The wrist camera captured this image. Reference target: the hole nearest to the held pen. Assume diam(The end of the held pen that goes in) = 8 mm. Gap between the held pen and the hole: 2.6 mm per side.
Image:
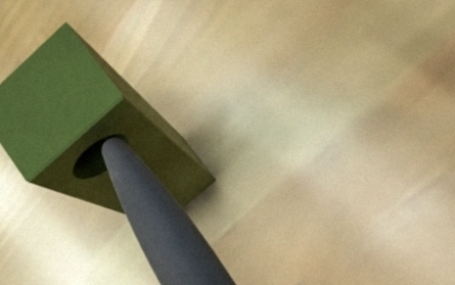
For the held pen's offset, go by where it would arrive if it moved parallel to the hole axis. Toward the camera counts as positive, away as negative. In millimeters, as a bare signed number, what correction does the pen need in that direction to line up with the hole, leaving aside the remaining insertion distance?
-7.4
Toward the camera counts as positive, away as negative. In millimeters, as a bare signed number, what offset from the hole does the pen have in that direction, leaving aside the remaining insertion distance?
7.4
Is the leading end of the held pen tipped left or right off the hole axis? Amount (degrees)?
right, 3.5°
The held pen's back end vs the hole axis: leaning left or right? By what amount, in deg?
left, 3.5°
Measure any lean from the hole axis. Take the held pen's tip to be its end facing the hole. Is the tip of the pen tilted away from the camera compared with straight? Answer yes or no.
yes
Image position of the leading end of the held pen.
[111, 144]
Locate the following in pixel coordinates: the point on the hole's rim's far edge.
[110, 168]
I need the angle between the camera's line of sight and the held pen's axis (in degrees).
48.3°
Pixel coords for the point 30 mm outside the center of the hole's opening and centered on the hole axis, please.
[189, 276]
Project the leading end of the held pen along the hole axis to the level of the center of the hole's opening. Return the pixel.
[103, 134]
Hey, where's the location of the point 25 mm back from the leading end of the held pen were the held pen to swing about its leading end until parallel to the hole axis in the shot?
[190, 251]
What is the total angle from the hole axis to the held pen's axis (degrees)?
16.0°
